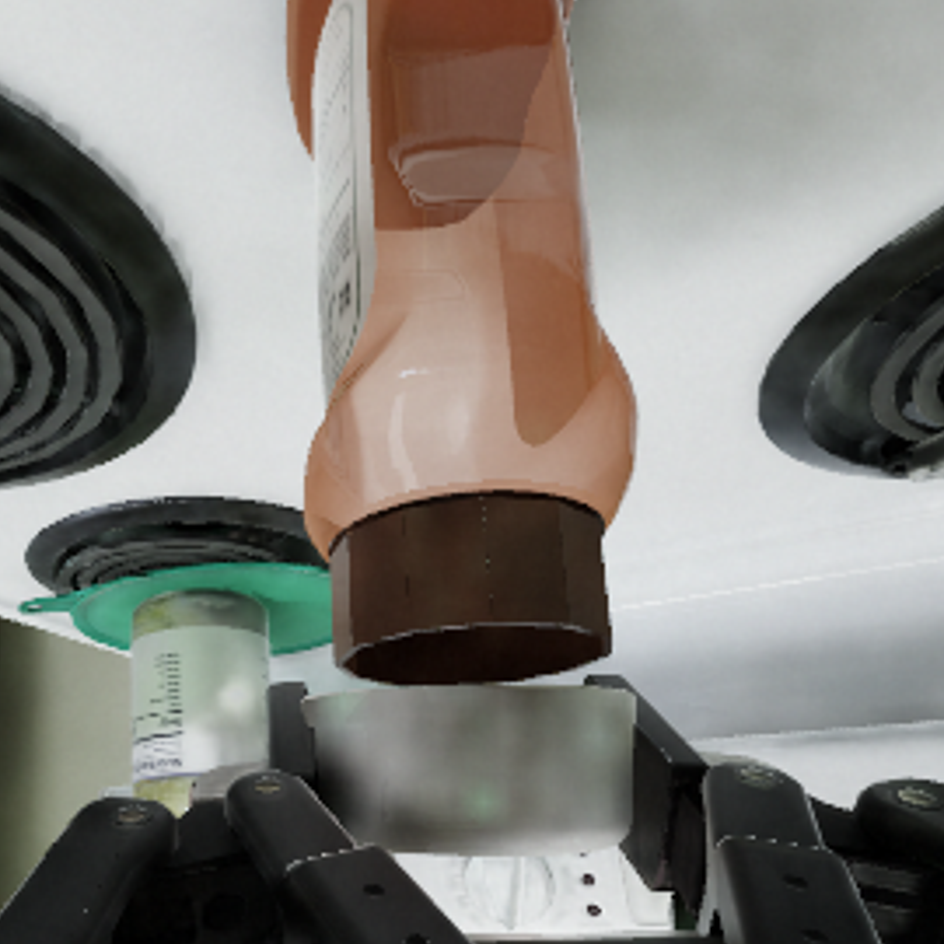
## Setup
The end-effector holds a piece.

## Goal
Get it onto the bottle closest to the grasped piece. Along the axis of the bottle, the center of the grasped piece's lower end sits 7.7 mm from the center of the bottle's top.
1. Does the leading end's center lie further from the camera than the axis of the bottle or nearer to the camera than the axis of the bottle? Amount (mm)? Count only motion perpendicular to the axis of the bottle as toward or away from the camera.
Can't tell exactly from this view: probably between 11.0 mm nearer and 1.0 mm further. A closer look or another angle would help.
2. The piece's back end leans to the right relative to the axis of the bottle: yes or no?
No
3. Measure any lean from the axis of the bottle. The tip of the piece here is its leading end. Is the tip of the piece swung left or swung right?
It's swung right.
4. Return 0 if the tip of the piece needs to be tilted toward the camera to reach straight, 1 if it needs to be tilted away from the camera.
1
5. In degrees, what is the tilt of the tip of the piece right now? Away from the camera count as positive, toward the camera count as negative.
-7°
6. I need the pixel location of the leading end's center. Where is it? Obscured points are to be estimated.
[460, 698]
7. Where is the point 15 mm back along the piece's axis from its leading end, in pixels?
[463, 788]
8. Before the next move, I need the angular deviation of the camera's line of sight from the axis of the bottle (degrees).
77
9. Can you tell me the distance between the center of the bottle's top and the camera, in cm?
16.1 cm
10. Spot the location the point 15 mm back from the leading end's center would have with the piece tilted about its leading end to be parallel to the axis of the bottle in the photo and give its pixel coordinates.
[466, 787]
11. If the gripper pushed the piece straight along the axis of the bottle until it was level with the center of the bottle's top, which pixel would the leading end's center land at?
[457, 654]
